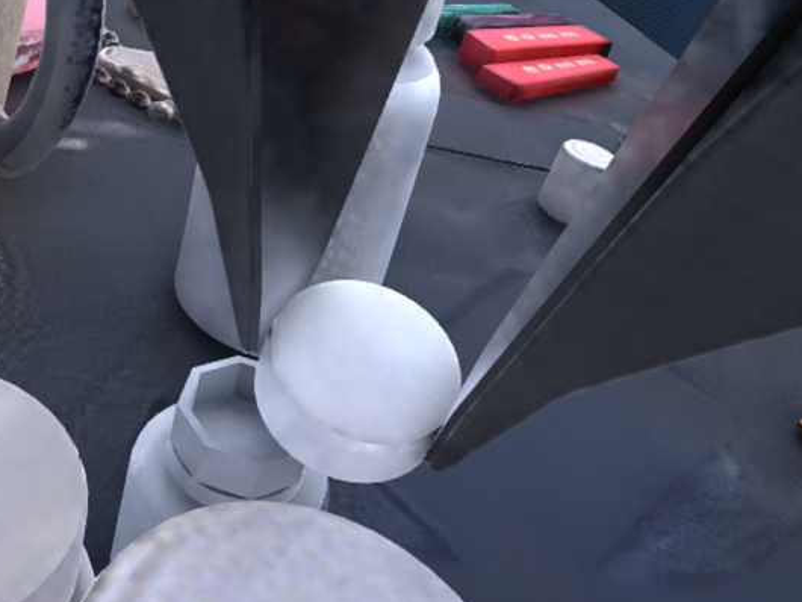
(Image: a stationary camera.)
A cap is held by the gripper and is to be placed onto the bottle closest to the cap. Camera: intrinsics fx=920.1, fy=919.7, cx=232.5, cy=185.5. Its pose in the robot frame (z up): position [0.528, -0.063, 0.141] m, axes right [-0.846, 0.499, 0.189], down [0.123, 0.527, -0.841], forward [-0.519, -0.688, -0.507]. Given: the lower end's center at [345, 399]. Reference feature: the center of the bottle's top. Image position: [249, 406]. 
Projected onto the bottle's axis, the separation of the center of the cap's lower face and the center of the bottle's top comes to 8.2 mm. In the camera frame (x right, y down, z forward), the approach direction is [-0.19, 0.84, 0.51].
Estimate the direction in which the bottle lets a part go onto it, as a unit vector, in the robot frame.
[0.00, 0.00, -1.00]

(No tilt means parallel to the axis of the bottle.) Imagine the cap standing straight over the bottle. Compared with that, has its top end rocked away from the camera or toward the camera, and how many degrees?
Toward the camera, 13 degrees.

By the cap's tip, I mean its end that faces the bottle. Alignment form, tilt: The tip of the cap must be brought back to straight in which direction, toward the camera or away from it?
The tip must be brought back 13° toward the camera.

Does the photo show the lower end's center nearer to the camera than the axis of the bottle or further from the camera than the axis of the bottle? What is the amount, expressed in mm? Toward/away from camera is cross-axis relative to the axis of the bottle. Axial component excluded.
Nearer, 1.0 mm

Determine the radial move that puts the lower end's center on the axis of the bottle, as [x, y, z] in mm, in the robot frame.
[8.3, -10.0, 0.0]

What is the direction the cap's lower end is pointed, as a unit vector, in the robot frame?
[-0.13, -0.19, -0.97]

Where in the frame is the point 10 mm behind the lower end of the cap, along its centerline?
[364, 359]

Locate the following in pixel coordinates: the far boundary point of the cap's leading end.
[365, 328]
